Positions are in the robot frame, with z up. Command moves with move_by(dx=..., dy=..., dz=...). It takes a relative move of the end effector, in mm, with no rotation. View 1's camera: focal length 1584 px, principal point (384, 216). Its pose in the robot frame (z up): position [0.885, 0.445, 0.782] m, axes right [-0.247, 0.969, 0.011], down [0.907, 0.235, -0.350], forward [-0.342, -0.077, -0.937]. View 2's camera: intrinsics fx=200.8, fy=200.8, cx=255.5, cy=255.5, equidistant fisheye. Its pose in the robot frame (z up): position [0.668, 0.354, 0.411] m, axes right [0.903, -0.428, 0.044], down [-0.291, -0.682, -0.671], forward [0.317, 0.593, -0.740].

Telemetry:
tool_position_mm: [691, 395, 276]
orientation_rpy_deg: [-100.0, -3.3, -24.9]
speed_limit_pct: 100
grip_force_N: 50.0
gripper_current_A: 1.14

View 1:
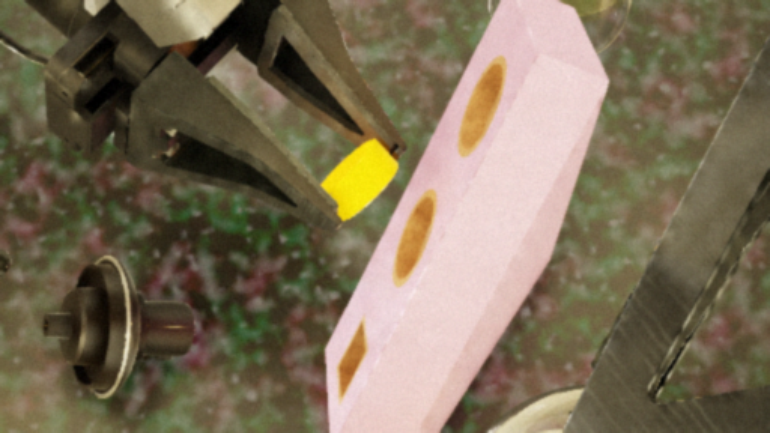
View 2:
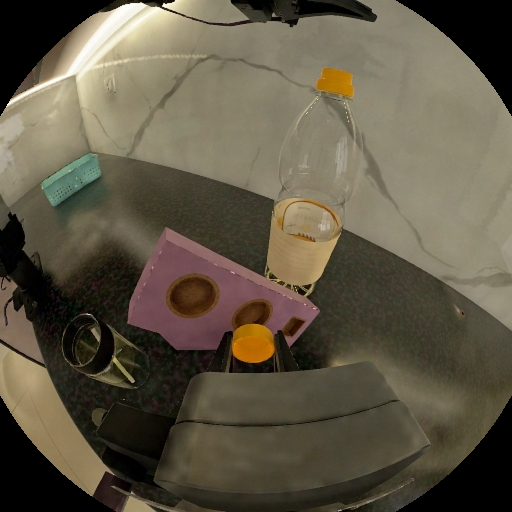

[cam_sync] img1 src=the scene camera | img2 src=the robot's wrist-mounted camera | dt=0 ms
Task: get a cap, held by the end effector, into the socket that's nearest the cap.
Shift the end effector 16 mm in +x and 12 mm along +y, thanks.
move_by(dx=16, dy=12, dz=0)
